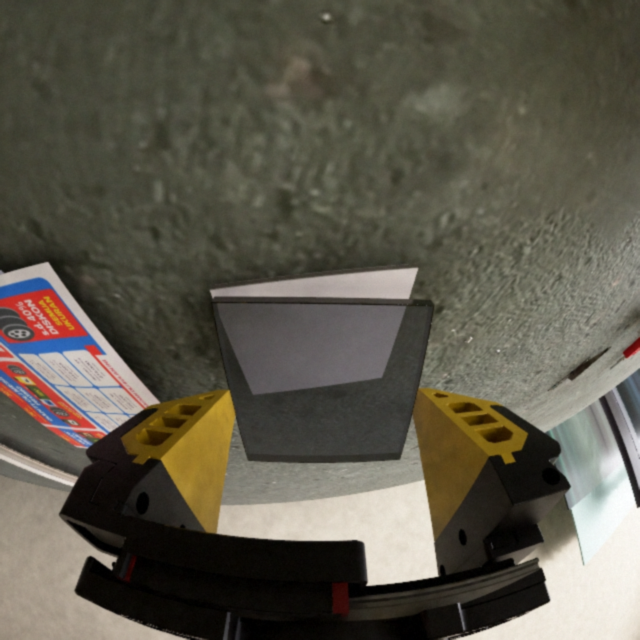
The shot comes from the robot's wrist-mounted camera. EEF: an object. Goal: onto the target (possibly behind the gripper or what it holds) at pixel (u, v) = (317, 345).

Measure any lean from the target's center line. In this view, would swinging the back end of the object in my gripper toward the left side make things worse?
Yes

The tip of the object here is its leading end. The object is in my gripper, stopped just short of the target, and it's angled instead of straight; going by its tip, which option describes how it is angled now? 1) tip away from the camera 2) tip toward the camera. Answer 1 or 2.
1

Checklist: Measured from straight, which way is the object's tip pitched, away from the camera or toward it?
The tip is pitched 24° away from the camera.

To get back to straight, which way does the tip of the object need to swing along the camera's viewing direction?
Toward the camera

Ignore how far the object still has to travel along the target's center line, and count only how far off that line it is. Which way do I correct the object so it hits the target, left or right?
right

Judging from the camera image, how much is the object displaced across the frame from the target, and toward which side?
1 mm toward the left
